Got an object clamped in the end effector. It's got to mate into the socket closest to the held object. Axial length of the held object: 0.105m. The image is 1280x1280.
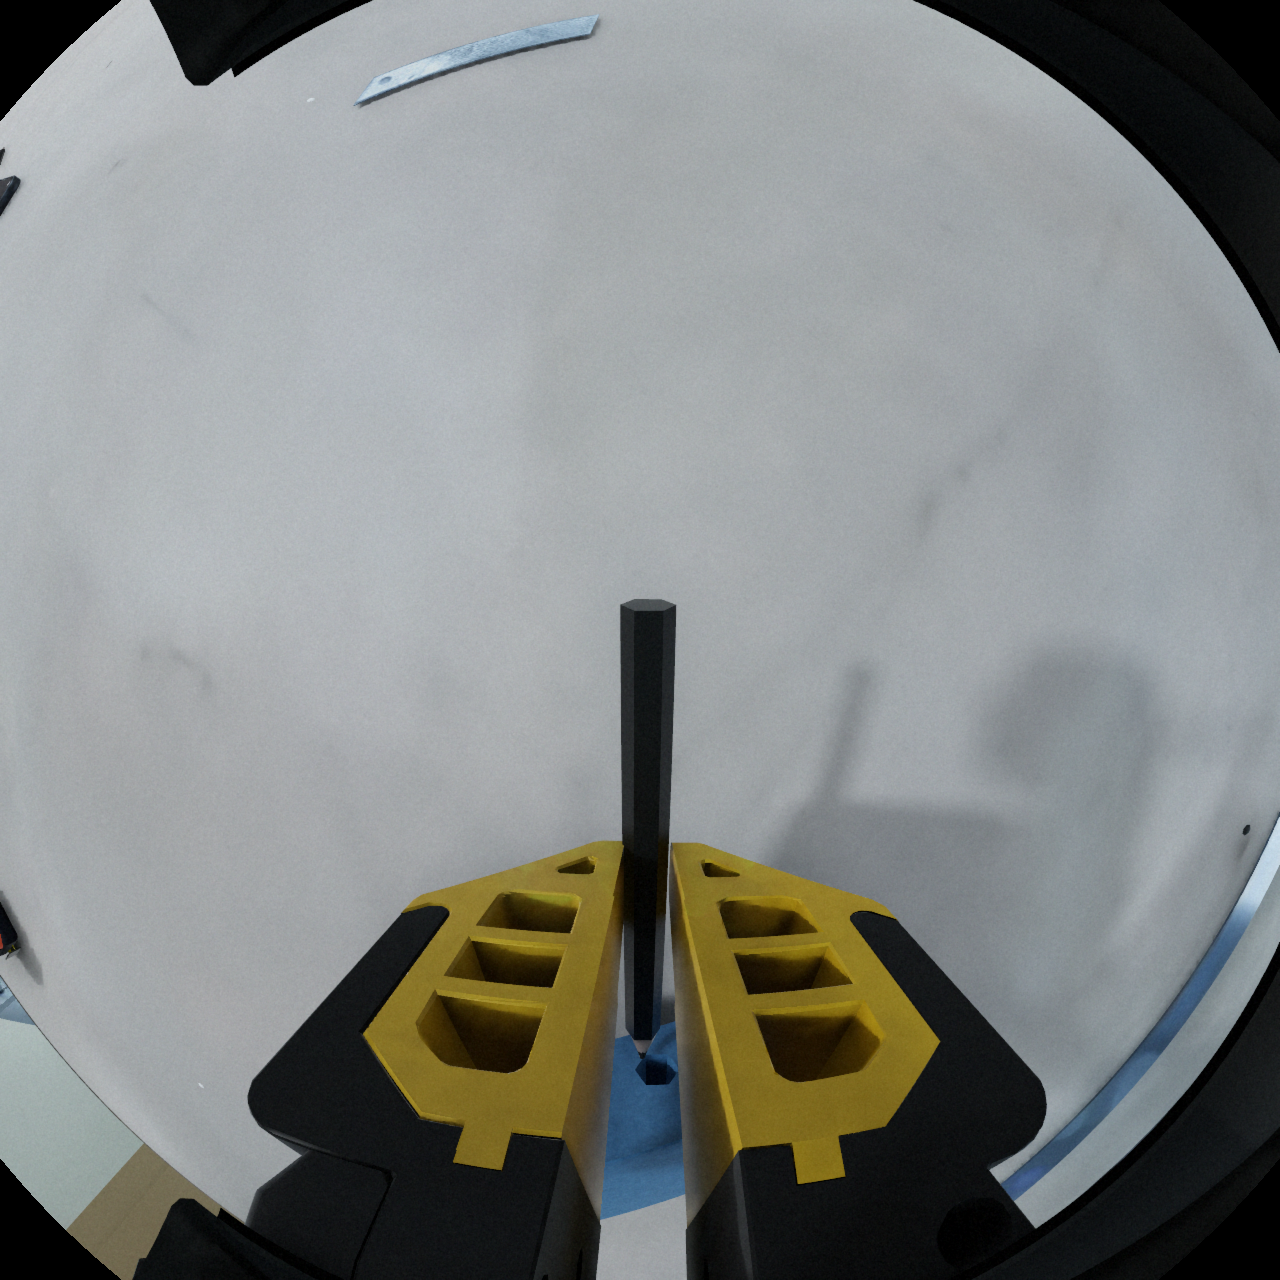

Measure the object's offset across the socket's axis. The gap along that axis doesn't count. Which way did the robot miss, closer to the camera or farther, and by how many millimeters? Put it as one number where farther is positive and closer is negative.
+2.2 mm

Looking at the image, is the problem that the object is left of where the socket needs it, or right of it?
It's left of it.

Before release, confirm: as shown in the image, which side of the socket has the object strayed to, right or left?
Left
